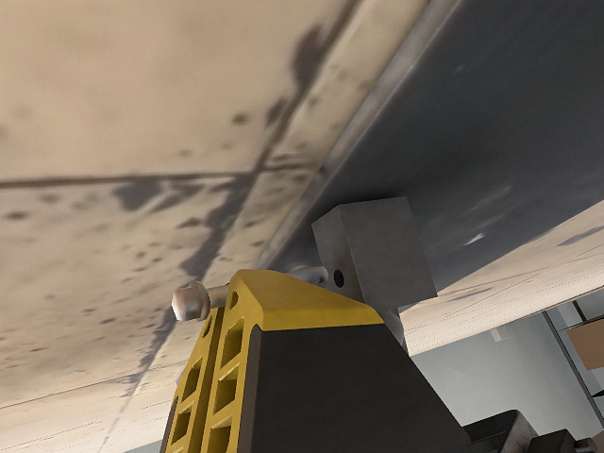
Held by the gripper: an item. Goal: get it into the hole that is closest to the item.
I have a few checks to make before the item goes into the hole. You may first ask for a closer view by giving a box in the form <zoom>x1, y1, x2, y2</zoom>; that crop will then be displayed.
<zoom>270, 220, 370, 320</zoom>
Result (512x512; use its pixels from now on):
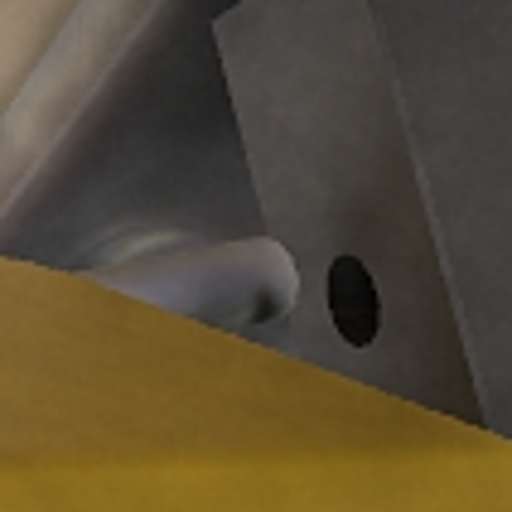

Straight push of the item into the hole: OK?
Not yet. Swing the item's tail end 15° further from the camera, pivoting on its leading end. Move the item 2.6 mm toward the bottom of the picture and 0.5 mm nearer to the camera. Then slide it straight in.

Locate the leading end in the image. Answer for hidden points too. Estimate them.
(265, 279)

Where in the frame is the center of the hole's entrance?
(352, 300)

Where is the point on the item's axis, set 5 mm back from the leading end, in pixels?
(211, 291)

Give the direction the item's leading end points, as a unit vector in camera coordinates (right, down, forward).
[0.74, -0.08, 0.67]

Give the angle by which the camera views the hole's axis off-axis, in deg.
60

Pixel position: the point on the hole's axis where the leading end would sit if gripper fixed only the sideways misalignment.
(277, 316)
